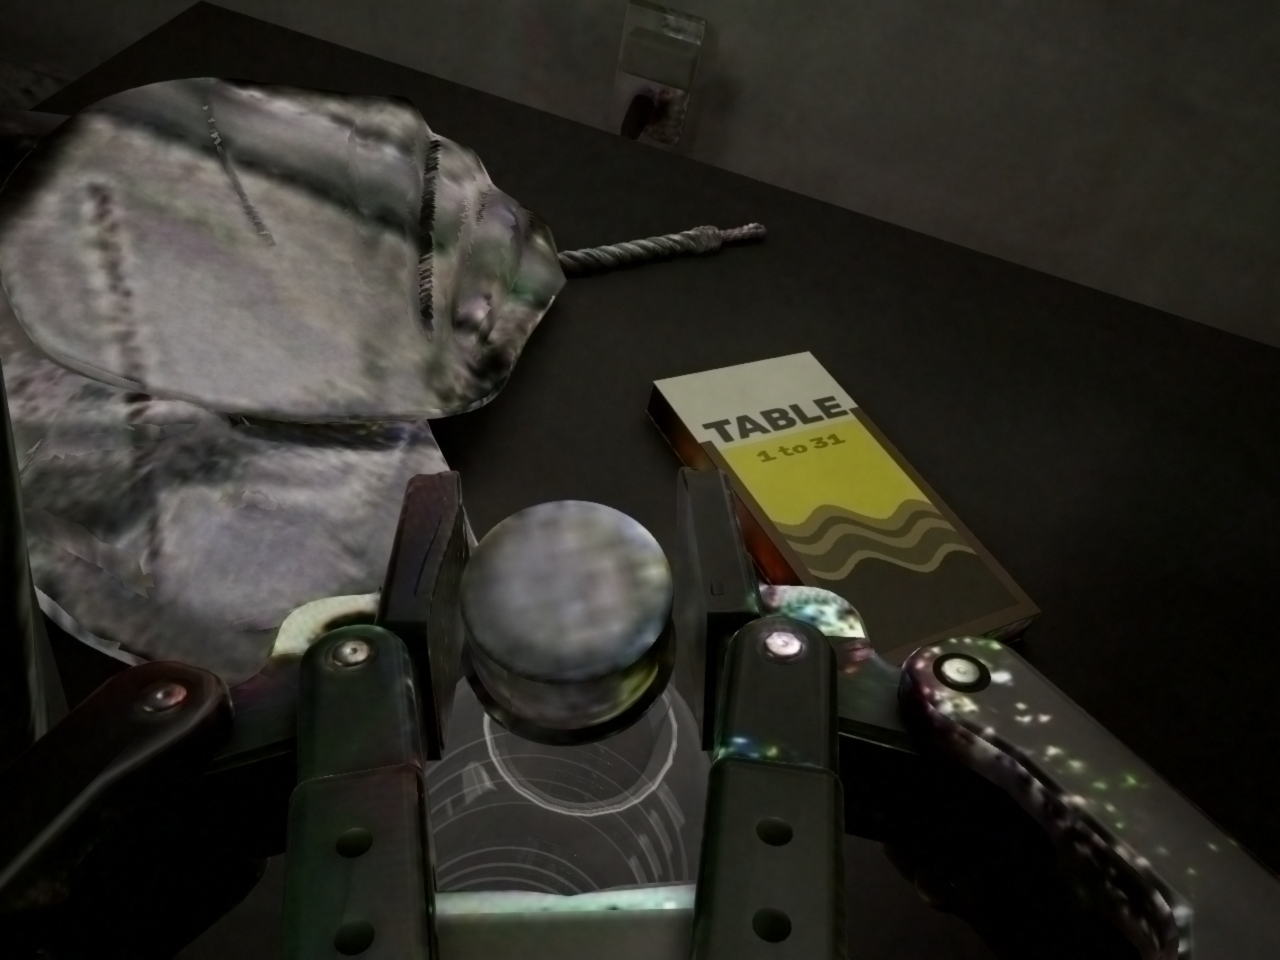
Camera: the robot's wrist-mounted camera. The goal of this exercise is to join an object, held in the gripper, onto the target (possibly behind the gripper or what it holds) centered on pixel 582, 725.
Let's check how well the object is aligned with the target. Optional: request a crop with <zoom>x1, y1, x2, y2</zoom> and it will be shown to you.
<zoom>370, 520, 810, 960</zoom>
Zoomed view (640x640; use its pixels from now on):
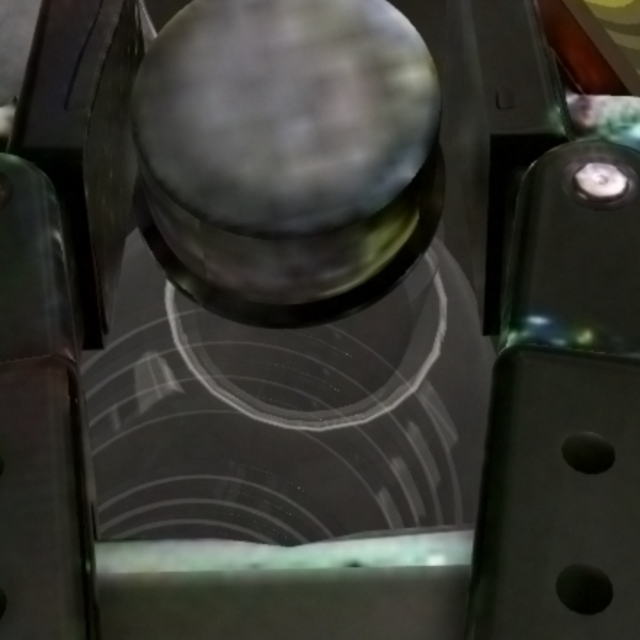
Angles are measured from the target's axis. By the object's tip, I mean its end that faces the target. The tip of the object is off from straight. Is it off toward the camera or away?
away
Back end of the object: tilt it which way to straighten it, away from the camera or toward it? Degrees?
Away from the camera, 11°
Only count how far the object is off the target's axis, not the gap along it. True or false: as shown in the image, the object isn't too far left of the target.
False
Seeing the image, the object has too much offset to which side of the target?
The left
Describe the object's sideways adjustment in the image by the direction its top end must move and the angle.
Right, 8°
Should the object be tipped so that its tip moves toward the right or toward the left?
Its tip should move toward the left.
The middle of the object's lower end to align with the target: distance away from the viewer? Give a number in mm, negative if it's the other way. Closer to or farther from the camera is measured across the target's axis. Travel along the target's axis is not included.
3.3
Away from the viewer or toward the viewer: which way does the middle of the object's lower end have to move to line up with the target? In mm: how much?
3.3 mm away
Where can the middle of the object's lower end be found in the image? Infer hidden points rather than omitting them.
[290, 184]
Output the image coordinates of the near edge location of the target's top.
[272, 441]
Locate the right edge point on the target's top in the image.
[463, 339]
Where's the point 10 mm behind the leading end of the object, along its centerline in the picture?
[287, 136]
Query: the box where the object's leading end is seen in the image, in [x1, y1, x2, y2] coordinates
[135, 52, 444, 332]
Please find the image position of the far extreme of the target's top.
[340, 174]
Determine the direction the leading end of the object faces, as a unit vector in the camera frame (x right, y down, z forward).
[-0.02, 0.59, 0.80]
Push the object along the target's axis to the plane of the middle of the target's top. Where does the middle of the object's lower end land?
[259, 310]
